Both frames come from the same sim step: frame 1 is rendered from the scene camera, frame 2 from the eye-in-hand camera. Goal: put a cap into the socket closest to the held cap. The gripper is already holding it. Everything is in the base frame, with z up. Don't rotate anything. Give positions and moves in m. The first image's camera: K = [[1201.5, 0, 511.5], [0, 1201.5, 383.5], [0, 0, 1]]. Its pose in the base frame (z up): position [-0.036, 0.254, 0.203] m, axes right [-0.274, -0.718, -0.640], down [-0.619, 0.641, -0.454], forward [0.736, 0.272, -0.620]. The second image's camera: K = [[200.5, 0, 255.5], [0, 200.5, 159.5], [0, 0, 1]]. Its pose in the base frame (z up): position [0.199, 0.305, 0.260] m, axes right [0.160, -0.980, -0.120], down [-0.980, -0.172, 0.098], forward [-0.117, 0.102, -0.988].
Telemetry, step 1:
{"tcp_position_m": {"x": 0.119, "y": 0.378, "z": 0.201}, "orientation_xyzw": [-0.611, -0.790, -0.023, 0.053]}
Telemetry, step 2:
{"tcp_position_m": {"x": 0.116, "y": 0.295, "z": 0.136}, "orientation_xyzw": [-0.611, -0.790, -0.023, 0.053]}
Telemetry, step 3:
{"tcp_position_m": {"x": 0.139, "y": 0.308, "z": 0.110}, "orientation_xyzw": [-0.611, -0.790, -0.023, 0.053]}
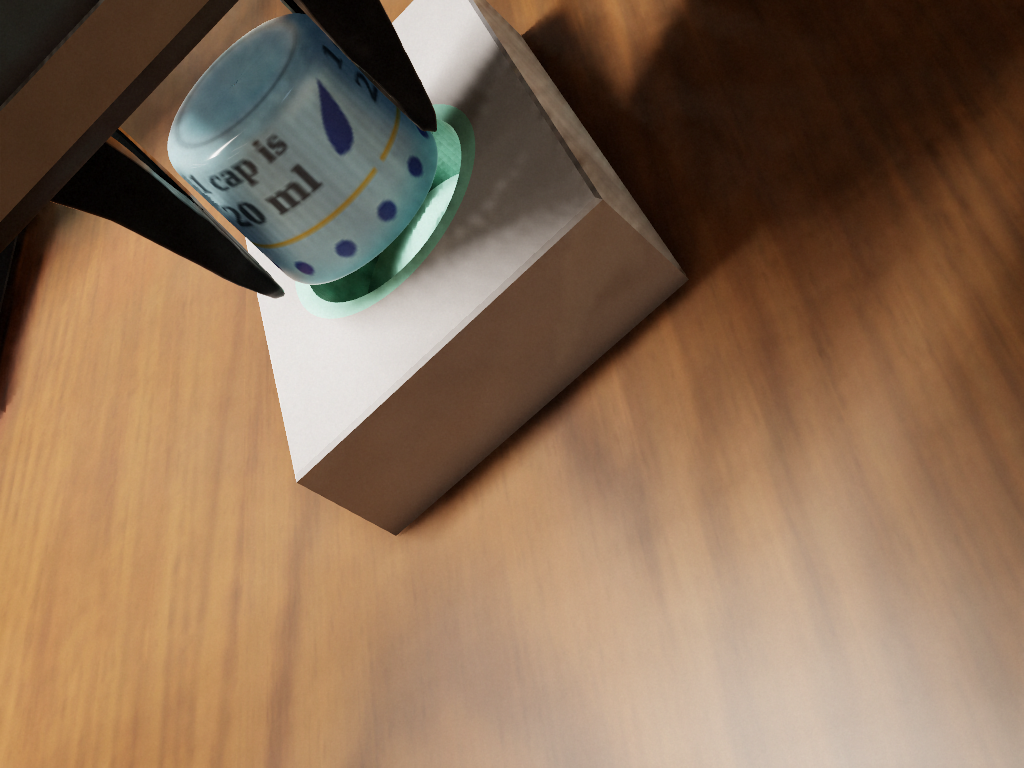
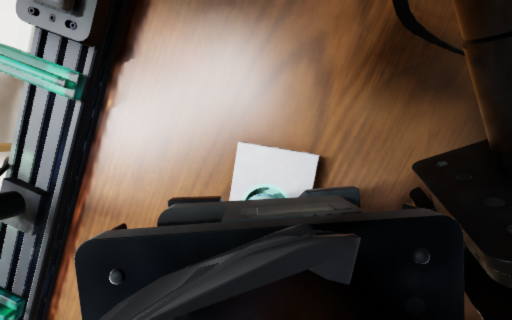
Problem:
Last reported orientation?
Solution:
[-0.611, -0.790, -0.023, 0.053]

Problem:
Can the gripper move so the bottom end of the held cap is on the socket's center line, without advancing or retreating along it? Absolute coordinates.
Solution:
{"x": 0.141, "y": 0.307, "z": 0.110}

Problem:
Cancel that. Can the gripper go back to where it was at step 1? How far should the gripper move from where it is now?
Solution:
{"x": -0.020, "y": 0.070, "z": 0.091}
